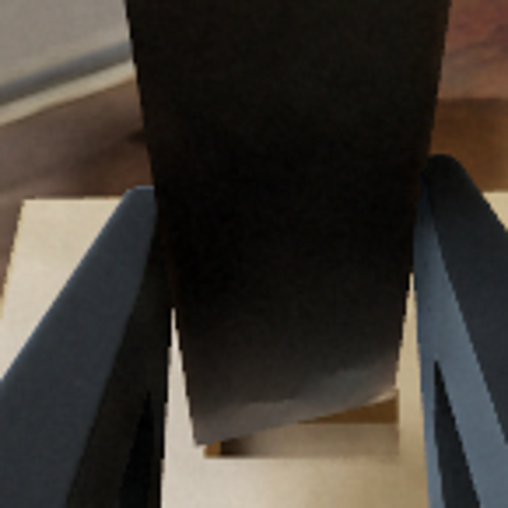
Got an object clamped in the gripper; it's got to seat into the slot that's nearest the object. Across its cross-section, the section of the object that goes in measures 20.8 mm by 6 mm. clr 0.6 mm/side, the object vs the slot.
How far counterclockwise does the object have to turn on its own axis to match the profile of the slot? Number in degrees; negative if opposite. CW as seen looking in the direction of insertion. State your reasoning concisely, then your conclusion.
Across its leading end, its midline runs from (190, 417) to (386, 368)
Matched to the slot, that would run from (189, 389) to (389, 396)
So it's rolled about 15° counterclockwise
Final answer: -15
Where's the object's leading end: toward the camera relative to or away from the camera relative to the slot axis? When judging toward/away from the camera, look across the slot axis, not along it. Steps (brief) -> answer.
Leading end at (289, 392), slot at (302, 422)
Gap along the axis ≈ 16.9 mm
Pushed straight in, it lands at (304, 453)
Its miss has a component of 30.5 px toward the camera
Scale that way ≈ 9.69 px/mm
Offset = 30.5 / 9.69 = 3.1 mm
Final answer: Toward
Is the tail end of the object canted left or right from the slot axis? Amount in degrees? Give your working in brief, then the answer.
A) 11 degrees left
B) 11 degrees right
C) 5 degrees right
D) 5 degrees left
Leading end at (289, 392)
50 mm back along its center line: (290, 133)
If it were straight, that would be at (227, 132)
The difference has a component of 61.1 px right
At about 12.98 px/mm, that's 61.1 / 12.98 = 4.7 mm
Its tail end leans asin(4.7 / 50) = 5° that way, so its leading end points left
Final answer: C
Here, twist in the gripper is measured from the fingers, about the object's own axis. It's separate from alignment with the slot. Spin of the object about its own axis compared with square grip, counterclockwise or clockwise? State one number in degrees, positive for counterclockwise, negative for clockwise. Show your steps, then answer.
Across its leading end, its midline runs from (190, 417) to (386, 368)
Square in the fingers, that would run from (189, 394) to (389, 390)
So it's rolled about 12° counterclockwise
Final answer: 12
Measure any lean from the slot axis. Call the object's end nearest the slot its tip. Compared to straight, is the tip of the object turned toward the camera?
No
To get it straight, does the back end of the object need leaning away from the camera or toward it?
Away from the camera
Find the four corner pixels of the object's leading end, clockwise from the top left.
(186, 386), (378, 339), (393, 399), (194, 450)
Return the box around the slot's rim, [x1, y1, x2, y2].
[203, 387, 399, 458]
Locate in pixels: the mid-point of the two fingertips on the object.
(292, 224)
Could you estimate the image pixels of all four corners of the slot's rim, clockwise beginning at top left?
(210, 388), (398, 387), (399, 457), (203, 458)
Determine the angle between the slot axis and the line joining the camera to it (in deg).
20
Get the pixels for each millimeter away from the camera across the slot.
9.5
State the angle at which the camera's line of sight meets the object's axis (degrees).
20
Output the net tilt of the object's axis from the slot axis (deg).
6
